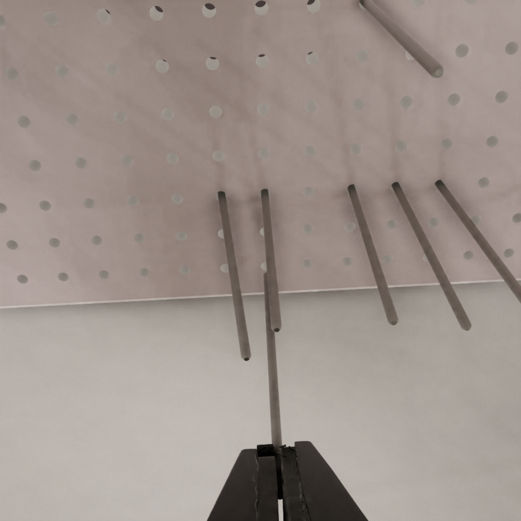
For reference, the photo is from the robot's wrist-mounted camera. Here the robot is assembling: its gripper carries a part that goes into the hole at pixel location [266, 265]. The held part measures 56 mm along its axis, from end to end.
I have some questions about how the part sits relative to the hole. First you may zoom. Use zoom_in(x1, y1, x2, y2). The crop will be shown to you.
zoom_in(170, 200, 350, 380)
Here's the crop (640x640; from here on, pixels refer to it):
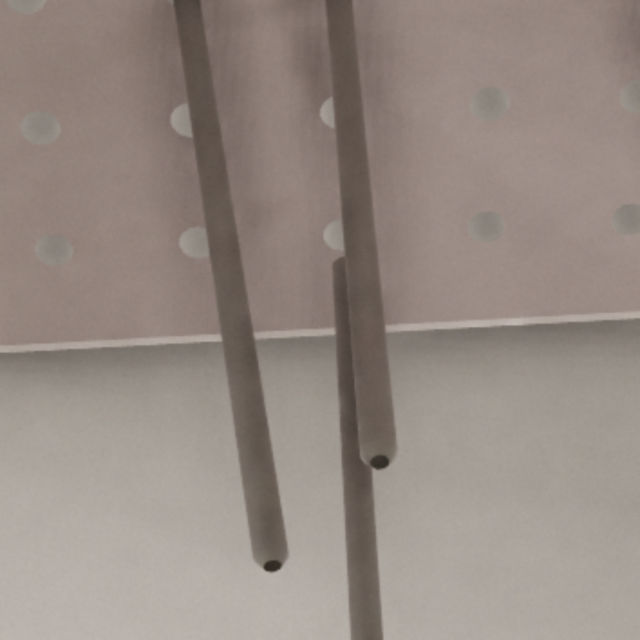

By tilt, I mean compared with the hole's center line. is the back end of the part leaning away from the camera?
yes

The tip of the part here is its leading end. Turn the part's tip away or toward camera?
away

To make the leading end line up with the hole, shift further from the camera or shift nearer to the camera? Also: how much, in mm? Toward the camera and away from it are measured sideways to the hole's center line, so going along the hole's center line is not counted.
4 mm further

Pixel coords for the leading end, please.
(344, 261)

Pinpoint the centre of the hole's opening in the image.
(342, 234)

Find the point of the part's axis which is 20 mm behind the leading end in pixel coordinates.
(357, 478)

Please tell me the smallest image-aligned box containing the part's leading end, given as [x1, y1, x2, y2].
[331, 250, 358, 271]

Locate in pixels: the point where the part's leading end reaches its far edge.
(345, 271)

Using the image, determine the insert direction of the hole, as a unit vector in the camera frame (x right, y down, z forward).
[-0.04, -0.55, 0.84]

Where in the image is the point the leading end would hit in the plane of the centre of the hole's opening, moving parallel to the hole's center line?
(339, 188)

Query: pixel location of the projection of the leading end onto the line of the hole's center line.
(348, 308)
